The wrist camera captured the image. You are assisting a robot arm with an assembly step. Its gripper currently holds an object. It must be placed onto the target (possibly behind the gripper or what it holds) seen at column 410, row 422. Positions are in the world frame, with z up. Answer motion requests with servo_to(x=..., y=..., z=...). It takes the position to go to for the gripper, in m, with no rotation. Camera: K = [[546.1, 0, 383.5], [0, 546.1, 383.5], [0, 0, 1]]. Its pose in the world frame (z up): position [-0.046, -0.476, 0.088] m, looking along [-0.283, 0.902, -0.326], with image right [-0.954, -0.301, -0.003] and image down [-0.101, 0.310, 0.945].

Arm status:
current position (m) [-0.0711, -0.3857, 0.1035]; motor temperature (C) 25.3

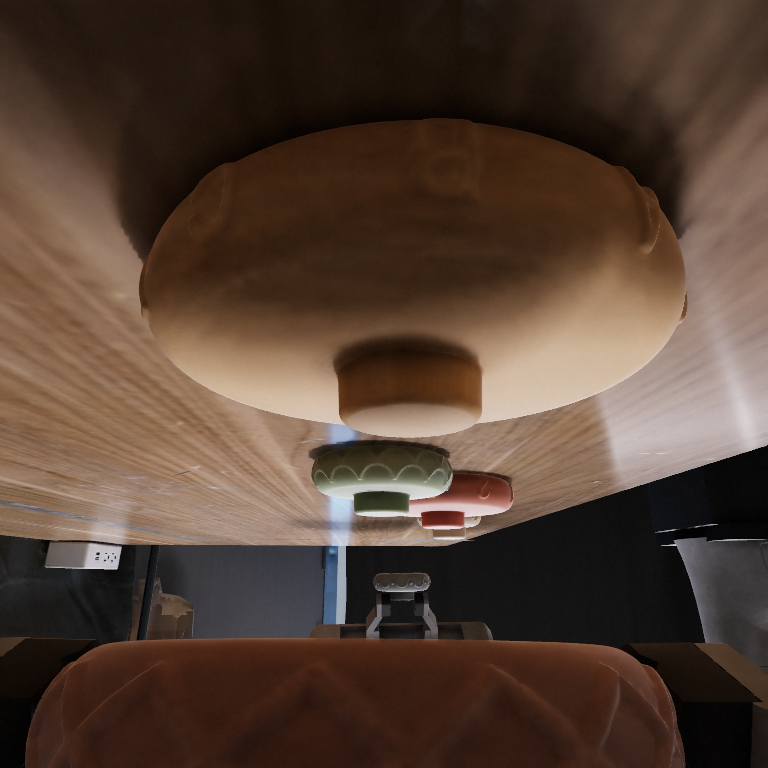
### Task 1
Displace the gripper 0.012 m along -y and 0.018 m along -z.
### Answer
servo_to(x=-0.0711, y=-0.3977, z=0.0855)

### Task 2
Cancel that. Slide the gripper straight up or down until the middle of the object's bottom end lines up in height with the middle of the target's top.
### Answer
servo_to(x=-0.0711, y=-0.3857, z=0.0681)
